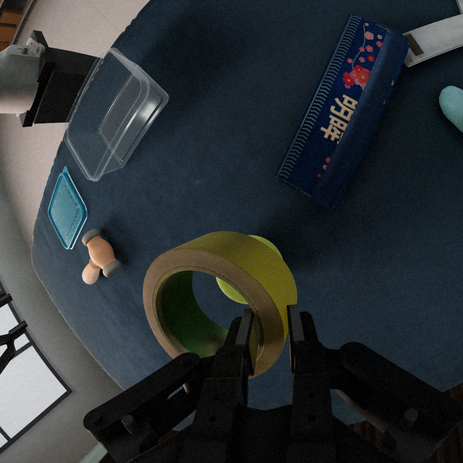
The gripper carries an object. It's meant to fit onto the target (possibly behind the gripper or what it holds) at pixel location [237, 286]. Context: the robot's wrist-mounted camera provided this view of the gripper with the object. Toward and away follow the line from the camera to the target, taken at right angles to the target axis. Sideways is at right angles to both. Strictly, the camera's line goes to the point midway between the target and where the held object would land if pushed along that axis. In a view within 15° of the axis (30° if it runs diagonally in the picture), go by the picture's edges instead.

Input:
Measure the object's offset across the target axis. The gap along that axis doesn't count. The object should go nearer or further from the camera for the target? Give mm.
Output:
Nearer, 3 mm.
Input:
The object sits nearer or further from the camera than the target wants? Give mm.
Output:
Further, 3 mm.
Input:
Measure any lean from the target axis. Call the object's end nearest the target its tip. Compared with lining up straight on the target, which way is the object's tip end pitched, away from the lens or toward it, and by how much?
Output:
Away from the lens, 4.7°
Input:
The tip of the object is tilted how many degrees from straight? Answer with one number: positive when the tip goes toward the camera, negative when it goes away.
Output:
-4.7°
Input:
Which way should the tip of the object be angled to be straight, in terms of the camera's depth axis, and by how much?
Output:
Toward the camera, 4.7°
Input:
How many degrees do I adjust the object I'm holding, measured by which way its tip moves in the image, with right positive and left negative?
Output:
-3.6°
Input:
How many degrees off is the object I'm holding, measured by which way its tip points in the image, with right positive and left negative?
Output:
3.6°
